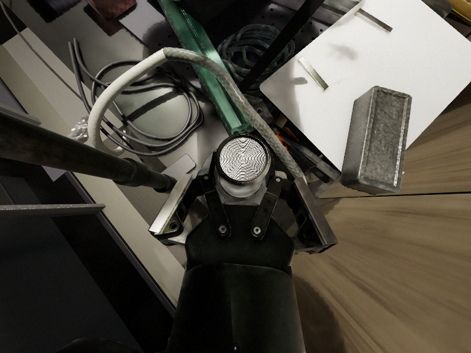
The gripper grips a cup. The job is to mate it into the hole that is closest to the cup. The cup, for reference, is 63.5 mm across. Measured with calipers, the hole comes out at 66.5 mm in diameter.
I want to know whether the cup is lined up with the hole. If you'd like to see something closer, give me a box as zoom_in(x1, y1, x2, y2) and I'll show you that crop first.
zoom_in(200, 130, 300, 230)
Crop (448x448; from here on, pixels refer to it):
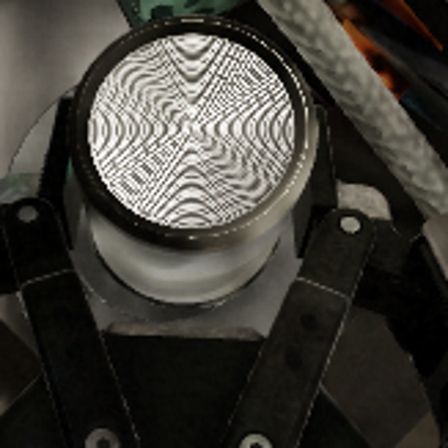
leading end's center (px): (184, 209)
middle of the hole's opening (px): (164, 217)
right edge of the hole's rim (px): (266, 217)
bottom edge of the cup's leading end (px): (185, 309)
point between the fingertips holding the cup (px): (189, 112)
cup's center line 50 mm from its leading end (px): (188, 156)
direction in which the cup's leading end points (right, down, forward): [0.02, 0.27, 0.96]
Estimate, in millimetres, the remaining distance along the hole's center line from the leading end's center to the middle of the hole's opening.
Can't tell exactly from nearly end-on: about 0 to 19 mm. A look from the side would settle it.
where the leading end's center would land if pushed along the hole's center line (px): (184, 211)
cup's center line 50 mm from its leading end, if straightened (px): (189, 177)
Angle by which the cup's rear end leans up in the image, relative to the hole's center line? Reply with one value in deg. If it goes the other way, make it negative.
6
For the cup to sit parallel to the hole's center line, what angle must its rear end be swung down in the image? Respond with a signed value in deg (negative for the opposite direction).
6
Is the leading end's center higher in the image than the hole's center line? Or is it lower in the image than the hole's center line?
higher
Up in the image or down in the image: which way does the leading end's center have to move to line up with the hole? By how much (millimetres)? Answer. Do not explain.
down, 2.0 mm
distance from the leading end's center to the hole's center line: 6.9 mm
